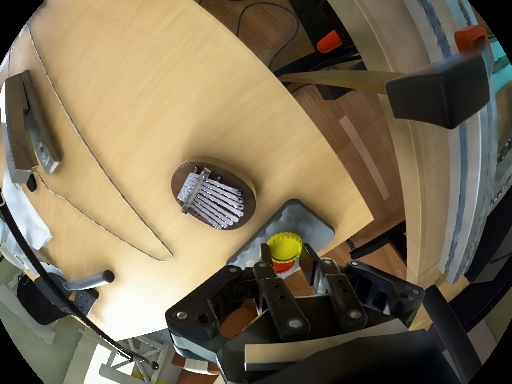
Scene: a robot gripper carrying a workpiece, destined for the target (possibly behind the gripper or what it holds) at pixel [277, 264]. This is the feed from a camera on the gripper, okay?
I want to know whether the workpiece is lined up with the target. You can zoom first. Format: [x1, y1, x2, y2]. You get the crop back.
[230, 180, 350, 300]
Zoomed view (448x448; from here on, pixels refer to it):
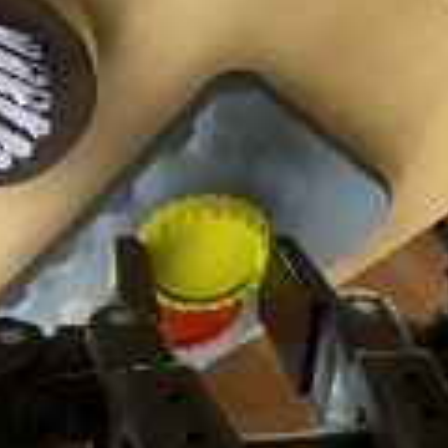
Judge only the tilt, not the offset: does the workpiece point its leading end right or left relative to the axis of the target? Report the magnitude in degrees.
Left, 0.5°
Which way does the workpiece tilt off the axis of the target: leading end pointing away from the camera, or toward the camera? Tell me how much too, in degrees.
Away, 0.4°
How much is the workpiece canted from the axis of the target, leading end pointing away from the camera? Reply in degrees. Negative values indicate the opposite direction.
0.4
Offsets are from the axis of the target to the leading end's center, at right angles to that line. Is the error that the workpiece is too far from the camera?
No
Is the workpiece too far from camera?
No
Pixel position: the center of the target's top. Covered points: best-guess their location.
(178, 314)
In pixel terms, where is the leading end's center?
(202, 247)
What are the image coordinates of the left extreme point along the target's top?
(114, 323)
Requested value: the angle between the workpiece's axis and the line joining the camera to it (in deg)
43.3°
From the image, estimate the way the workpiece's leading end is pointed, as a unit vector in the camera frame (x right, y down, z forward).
[-0.02, -0.45, 0.89]
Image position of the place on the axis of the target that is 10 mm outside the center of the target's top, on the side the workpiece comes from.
(182, 344)
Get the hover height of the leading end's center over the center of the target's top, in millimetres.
0.3 mm
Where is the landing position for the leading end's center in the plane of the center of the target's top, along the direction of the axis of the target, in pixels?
(202, 246)
